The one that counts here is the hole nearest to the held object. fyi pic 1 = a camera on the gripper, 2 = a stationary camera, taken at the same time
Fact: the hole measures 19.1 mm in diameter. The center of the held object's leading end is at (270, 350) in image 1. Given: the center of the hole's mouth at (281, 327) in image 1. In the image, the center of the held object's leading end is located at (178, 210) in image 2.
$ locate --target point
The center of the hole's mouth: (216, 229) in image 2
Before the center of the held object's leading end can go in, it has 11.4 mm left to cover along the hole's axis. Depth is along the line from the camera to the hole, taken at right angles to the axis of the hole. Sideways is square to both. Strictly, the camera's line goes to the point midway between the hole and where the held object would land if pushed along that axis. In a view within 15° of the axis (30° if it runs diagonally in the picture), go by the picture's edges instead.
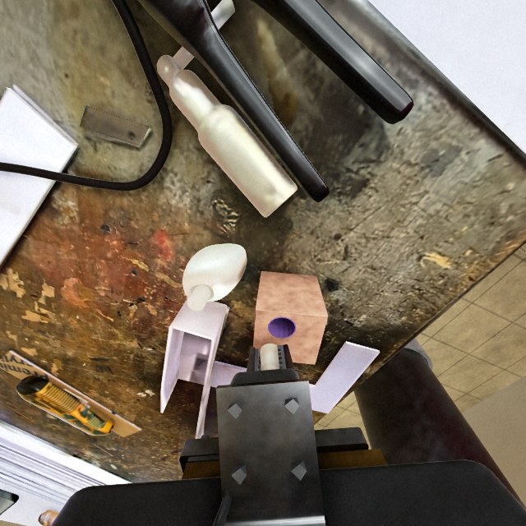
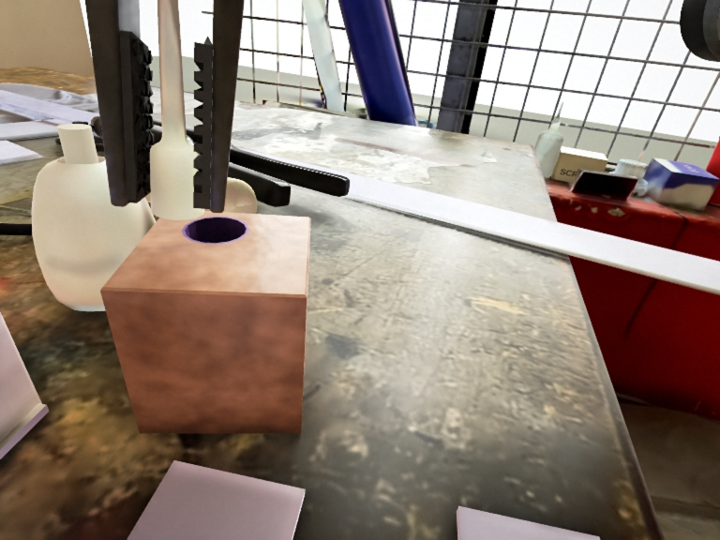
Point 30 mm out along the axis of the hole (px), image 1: (282, 363)
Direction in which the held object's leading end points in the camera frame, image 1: [0.00, -0.42, 0.91]
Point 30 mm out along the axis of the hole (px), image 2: (208, 137)
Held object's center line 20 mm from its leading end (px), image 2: (175, 140)
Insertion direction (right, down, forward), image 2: [-0.10, 0.85, 0.51]
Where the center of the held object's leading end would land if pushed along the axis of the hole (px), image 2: (183, 245)
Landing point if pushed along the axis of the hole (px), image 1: (270, 338)

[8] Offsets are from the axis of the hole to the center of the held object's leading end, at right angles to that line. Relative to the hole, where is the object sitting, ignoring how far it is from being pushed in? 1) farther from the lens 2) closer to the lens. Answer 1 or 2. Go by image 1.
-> 1

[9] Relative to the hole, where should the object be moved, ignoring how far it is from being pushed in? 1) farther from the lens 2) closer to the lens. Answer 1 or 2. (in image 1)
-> 2

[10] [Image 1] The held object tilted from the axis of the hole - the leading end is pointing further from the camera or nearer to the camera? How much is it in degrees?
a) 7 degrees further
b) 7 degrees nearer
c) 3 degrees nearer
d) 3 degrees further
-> d

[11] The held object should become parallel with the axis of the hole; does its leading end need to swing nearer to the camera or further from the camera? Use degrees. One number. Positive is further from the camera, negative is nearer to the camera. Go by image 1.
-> -3

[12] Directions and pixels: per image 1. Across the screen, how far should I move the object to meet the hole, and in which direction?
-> 8 mm to the right

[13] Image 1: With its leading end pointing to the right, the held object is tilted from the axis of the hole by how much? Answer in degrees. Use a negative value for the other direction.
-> -4

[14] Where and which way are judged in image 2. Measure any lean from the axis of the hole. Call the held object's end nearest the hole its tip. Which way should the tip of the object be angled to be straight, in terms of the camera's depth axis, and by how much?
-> Away from the camera, 2°

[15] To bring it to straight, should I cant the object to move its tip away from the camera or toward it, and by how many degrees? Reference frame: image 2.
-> Tip away from the camera, 2°

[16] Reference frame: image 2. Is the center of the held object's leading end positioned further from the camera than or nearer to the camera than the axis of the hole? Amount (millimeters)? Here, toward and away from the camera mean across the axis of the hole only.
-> 9 mm nearer

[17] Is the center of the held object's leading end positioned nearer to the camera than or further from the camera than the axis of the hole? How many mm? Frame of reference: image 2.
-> 9 mm nearer
